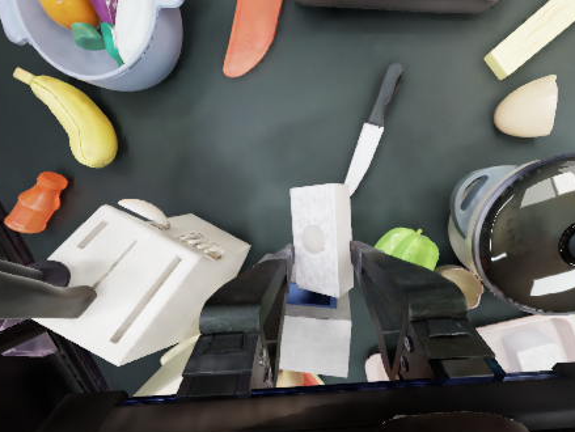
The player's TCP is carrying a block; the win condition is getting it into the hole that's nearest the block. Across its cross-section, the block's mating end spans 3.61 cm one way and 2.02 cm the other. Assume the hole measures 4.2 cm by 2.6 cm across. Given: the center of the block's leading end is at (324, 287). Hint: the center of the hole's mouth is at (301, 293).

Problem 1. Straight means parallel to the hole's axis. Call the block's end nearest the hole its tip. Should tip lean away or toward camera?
away
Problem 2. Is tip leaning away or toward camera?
toward
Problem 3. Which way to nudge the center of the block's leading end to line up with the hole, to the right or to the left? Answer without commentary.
Left
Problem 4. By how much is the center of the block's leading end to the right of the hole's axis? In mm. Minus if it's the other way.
16.4
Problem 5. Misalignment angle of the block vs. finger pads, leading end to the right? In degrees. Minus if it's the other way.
1
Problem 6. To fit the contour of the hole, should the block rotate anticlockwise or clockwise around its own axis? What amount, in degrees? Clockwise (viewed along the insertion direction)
Anticlockwise, 31 degrees
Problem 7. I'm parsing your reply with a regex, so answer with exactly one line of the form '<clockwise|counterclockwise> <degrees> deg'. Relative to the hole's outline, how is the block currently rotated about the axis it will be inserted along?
clockwise 31 deg
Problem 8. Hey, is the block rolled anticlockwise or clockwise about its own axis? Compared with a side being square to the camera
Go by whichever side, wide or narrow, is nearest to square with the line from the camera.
Clockwise
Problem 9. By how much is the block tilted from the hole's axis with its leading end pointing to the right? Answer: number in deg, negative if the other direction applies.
6
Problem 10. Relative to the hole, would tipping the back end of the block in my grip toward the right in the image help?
Yes
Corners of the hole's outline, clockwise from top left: (278, 282), (331, 287), (329, 305), (267, 299)
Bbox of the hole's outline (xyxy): [267, 282, 331, 305]
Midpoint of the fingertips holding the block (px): (321, 246)
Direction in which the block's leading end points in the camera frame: [0.06, 1.00, 0.08]
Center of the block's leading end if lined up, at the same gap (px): (301, 285)
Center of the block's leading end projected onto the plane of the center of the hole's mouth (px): (324, 295)
